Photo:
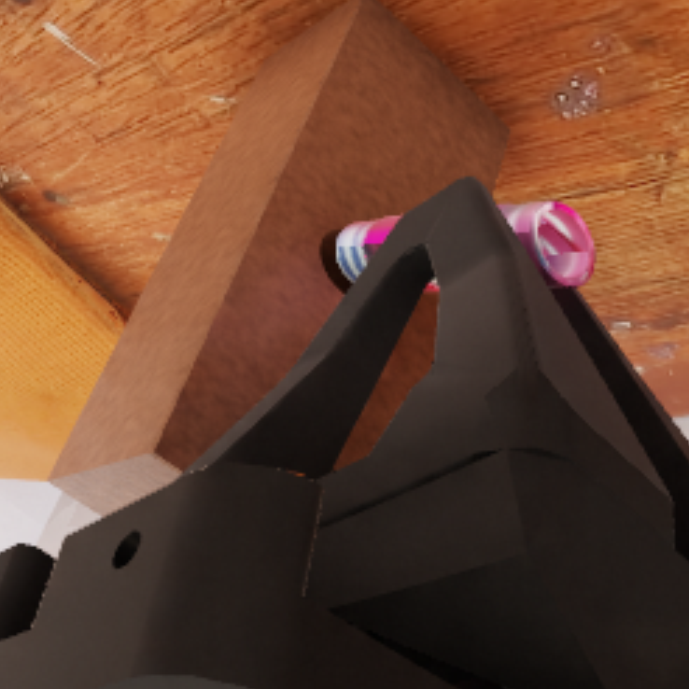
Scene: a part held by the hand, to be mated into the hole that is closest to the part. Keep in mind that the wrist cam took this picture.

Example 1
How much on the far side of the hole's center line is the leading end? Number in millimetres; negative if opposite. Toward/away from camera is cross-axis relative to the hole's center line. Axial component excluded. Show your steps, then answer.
Leading end at [365, 255], hole at [353, 265]
Gap along the axis ≈ 4.1 mm
Pushed straight in, it lands at [350, 262]
Its miss has a component of 2.0 px toward the camera
Scale that way ≈ 4.04 px/mm
Offset = 2.0 / 4.04 = 0.5 mm
Answer: -0.5
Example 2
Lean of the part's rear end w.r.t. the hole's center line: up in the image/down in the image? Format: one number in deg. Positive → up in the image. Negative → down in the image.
-11
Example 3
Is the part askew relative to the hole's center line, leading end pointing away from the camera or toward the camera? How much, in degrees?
Away, 16°
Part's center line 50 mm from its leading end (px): [566, 244]
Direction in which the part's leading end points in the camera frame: [-0.49, 0.07, 0.87]
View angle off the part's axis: 32°
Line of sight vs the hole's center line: 46°
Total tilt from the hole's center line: 19°
